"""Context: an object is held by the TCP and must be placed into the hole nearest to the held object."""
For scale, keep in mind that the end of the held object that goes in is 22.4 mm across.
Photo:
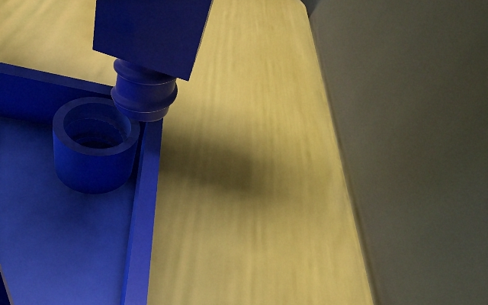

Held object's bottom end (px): (141, 105)
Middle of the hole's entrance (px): (98, 124)
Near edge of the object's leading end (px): (140, 122)
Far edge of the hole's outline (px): (102, 103)
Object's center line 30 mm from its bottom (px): (155, 32)
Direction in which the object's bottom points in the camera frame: [-0.34, 0.71, 0.61]
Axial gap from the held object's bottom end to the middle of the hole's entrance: 13.1 mm
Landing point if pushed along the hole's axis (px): (136, 128)
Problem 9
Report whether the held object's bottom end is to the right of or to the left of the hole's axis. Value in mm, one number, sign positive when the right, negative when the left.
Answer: 14.4
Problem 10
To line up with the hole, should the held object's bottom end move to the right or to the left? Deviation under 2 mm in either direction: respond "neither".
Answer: Left
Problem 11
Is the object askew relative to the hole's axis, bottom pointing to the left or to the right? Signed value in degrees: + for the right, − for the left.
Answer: -0.4
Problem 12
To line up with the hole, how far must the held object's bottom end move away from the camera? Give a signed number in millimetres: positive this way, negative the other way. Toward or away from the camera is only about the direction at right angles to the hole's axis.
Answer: -0.9
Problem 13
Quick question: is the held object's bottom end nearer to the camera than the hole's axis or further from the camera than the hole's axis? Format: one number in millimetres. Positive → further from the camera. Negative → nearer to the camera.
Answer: 0.9
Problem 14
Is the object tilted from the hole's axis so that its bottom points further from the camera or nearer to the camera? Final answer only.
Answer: Nearer
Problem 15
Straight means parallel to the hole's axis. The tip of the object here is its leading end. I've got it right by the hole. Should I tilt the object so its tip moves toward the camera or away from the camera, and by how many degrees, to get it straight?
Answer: Tip away from the camera, 6.6°
